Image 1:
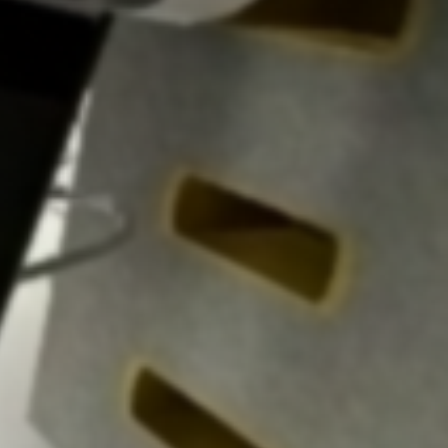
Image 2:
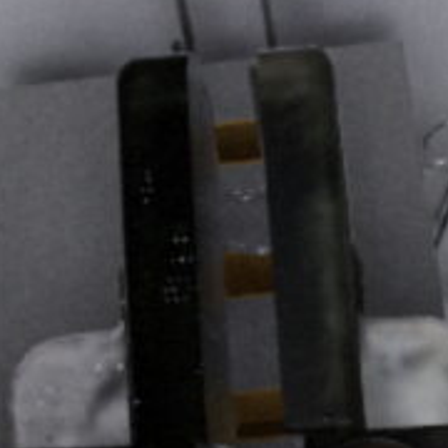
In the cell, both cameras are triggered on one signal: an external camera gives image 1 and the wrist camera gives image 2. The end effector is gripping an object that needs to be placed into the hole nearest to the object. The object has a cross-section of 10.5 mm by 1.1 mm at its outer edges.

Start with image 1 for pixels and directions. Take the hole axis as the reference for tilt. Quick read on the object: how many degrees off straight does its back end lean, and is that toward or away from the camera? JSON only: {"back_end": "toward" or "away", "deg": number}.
{"back_end": "away", "deg": 7}
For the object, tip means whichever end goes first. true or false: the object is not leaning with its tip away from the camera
true
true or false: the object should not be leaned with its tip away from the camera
false
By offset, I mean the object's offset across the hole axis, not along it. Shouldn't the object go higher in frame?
No
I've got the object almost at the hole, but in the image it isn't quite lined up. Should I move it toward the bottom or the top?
bottom
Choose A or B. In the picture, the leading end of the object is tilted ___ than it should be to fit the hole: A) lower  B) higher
B
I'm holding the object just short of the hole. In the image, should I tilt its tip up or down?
Down
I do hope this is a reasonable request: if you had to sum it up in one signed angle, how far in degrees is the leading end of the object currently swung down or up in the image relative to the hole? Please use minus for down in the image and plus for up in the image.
+14°
